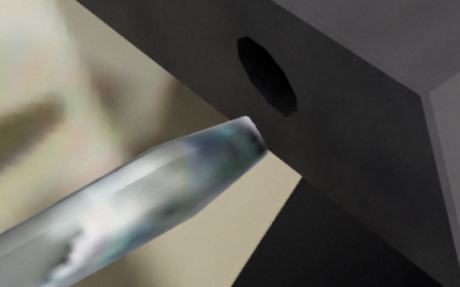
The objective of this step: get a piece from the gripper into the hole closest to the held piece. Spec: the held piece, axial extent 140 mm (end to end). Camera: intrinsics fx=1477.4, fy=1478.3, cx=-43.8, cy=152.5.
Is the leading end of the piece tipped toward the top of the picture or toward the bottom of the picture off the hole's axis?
Down
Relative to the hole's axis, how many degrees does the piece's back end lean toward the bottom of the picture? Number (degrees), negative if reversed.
-5
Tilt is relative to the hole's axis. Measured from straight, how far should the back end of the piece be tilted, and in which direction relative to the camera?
10°, toward the camera
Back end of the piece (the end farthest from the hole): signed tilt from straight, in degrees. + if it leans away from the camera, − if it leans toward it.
10°
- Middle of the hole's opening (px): (266, 76)
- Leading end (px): (257, 134)
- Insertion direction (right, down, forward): [0.83, -0.55, 0.13]
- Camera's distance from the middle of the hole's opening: 17.3 cm
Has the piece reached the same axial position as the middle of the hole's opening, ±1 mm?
No
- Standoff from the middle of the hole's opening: 4.9 mm
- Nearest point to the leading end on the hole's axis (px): (232, 99)
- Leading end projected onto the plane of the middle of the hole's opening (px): (291, 111)
